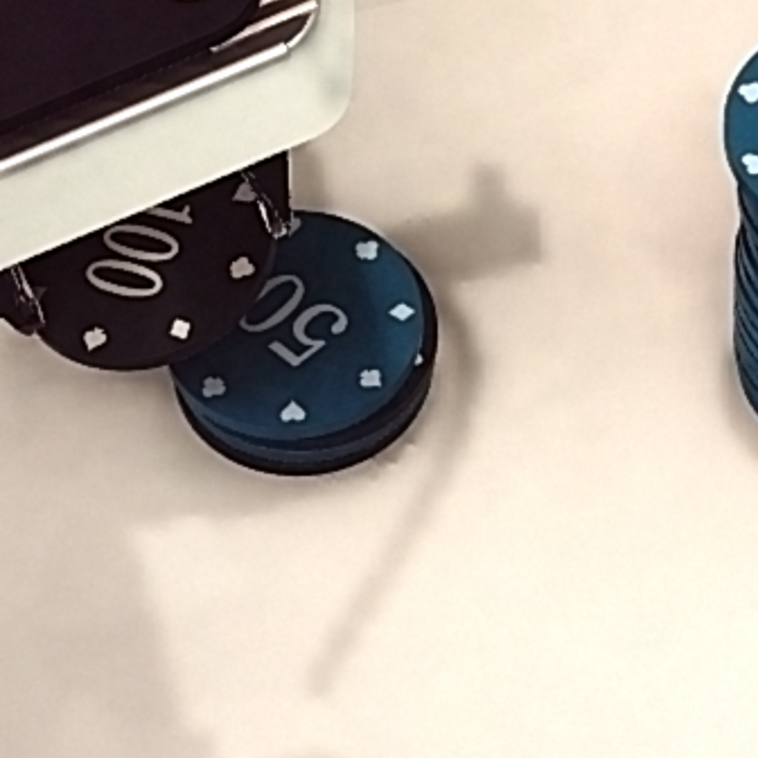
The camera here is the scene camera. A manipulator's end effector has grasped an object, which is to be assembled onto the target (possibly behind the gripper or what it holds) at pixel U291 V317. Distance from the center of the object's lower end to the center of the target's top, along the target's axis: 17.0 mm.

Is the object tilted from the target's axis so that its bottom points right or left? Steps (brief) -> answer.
Bottom at (145, 254)
10 mm back along its center line: (126, 218)
If it were straight, that would be at (139, 214)
The difference has a component of 12.5 px left
At about 7.17 px/mm, that's 12.5 / 7.17 = 1.7 mm
Its top leans asin(1.7 / 10) = 10° that way, so its bottom points right
Answer: Right
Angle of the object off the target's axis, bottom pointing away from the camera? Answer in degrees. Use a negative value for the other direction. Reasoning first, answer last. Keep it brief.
Bottom at (145, 254)
10 mm back along its center line: (126, 218)
If it were straight, that would be at (139, 214)
The difference has a component of 1.7 px toward the camera
At about 5.77 px/mm, that's 1.7 / 5.77 = 0.3 mm
Its top leans asin(0.3 / 10) = 2° that way, so its bottom points away from the camera
Answer: 2
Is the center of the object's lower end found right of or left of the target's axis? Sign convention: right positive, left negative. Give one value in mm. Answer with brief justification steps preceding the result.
Bottom at (145, 254), target at (291, 317)
Gap along the axis ≈ 17.0 mm
Pushed straight on, it lands at (155, 319)
Its miss has a component of 134.7 px left
Scale that way ≈ 6.9 px/mm
Offset = 134.7 / 6.9 = 19.5 mm
Answer: -19.5
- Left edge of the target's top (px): (158, 335)
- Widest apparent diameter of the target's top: 264 px
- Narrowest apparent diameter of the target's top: 218 px
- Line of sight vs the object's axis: 35°
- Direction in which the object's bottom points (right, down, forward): [0.12, 0.53, 0.84]
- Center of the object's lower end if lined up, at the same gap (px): (283, 251)
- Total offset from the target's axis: 19.7 mm
